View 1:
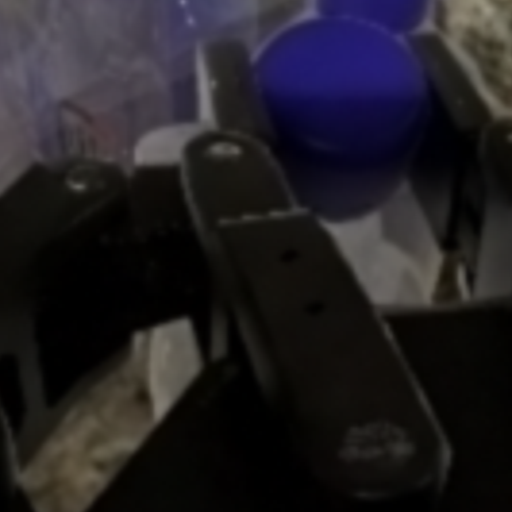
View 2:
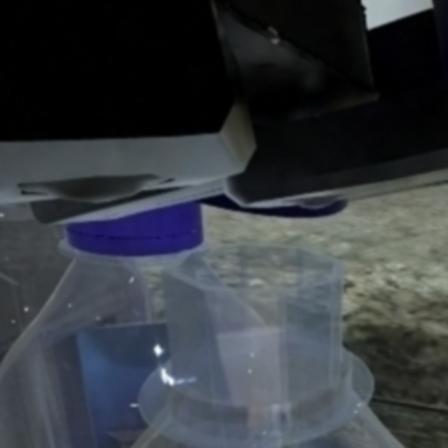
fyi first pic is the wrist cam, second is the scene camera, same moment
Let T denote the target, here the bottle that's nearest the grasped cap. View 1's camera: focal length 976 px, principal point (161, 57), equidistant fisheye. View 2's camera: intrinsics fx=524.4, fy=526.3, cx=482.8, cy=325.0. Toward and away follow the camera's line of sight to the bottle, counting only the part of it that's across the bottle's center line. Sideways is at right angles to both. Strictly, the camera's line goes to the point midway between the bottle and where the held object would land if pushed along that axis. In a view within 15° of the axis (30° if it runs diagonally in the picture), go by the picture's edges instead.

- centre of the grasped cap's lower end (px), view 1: (325, 148)
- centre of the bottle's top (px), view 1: (317, 211)
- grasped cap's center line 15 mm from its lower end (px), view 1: (338, 99)
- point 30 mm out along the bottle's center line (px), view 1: (330, 91)
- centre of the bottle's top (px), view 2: (261, 264)
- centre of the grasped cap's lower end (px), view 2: (241, 178)
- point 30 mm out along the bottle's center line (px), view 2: (253, 20)
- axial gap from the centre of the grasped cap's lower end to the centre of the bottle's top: 10.8 mm
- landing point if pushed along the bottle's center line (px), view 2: (244, 254)
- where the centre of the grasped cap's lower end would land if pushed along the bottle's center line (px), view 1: (321, 188)

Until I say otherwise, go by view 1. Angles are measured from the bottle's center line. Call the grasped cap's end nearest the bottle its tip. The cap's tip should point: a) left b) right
b

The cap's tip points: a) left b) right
a

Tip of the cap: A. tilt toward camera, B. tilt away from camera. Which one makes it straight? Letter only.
A

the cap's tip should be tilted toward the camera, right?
yes

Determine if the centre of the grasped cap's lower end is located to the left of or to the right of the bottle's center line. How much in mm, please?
0.2 mm right

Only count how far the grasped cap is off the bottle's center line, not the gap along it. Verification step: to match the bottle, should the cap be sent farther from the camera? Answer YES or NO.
NO

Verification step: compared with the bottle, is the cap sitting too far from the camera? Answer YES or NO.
YES

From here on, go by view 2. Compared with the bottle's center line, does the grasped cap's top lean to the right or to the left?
right
